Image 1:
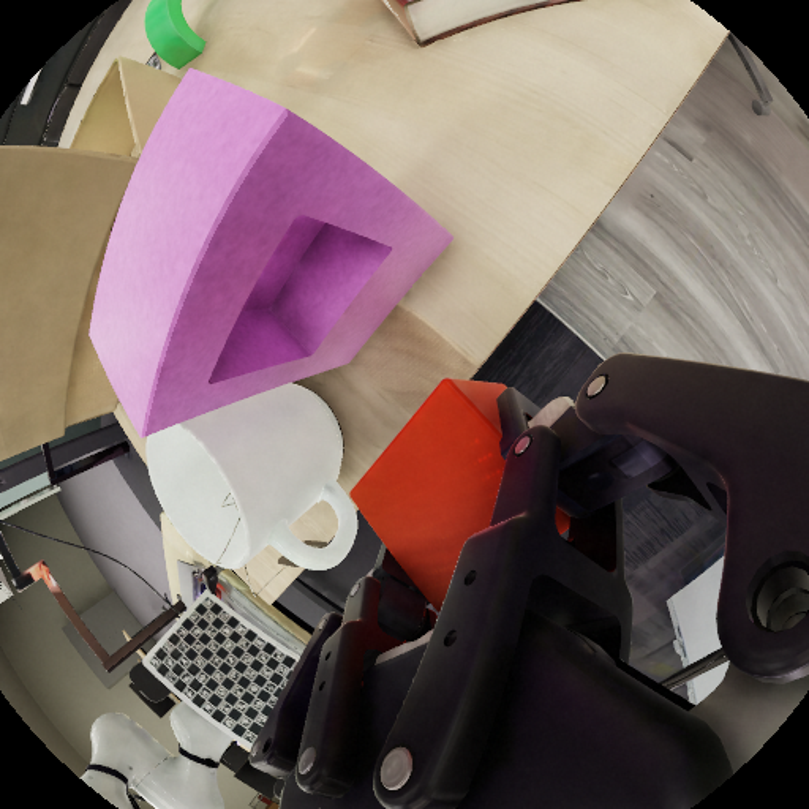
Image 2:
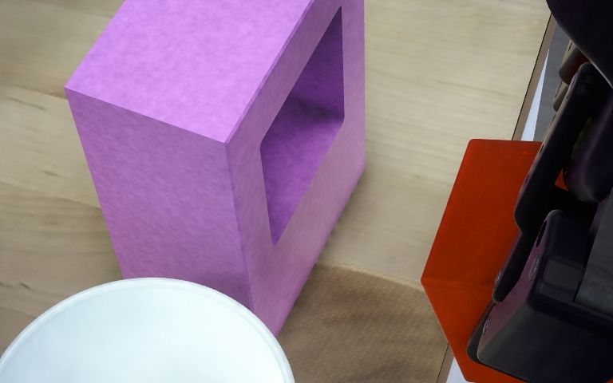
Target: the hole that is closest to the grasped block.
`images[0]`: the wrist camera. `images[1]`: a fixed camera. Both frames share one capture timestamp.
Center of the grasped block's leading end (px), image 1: [431, 432]
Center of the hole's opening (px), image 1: [305, 306]
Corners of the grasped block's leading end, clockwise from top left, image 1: [442, 373], [502, 381], [424, 466], [344, 492]
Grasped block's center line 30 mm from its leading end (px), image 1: [487, 497]
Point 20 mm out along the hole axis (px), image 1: [348, 349]
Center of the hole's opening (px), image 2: [306, 130]
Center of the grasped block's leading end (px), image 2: [465, 261]
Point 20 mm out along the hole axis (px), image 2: [368, 151]
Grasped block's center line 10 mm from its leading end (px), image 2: [497, 264]
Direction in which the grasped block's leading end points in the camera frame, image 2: [-0.88, -0.05, 0.47]
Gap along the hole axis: 55 mm
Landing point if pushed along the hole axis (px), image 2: [294, 201]
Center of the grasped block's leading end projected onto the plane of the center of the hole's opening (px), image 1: [327, 326]
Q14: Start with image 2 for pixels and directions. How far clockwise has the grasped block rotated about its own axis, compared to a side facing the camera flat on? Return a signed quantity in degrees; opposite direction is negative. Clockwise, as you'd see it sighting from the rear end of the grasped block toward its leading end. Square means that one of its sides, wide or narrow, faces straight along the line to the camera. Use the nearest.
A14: +35.5
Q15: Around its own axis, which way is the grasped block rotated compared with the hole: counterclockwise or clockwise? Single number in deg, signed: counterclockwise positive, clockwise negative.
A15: -0.9
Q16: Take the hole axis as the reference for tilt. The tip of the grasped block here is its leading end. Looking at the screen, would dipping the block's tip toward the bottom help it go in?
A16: No
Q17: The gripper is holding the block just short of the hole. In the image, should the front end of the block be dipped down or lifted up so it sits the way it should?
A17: up
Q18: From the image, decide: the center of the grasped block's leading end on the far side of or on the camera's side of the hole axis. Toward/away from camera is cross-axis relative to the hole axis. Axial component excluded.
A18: Far side
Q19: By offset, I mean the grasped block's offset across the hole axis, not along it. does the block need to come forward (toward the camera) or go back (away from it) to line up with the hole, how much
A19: forward, 14 mm
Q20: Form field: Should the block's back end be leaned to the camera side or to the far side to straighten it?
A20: The back end should be leaned 13.4° to the far side.
